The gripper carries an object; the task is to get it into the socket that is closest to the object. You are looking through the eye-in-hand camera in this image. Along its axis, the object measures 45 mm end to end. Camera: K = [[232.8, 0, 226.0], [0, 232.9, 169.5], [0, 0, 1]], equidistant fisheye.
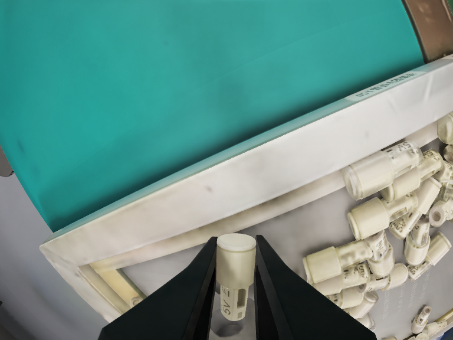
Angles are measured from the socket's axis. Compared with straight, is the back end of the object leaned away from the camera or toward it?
Away from the camera

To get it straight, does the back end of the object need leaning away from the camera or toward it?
Toward the camera

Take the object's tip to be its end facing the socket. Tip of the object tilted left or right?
Left

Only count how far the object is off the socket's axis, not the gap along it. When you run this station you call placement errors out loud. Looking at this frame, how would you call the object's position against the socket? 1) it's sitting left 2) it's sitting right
2

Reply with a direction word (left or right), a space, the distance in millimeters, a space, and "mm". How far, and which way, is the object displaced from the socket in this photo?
right 4.9 mm

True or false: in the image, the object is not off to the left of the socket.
True

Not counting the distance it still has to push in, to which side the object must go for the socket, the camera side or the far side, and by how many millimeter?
To the far side, 5.1 mm.

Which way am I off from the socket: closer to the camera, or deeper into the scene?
Closer to the camera.

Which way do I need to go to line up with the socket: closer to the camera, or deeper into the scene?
Deeper into the scene.
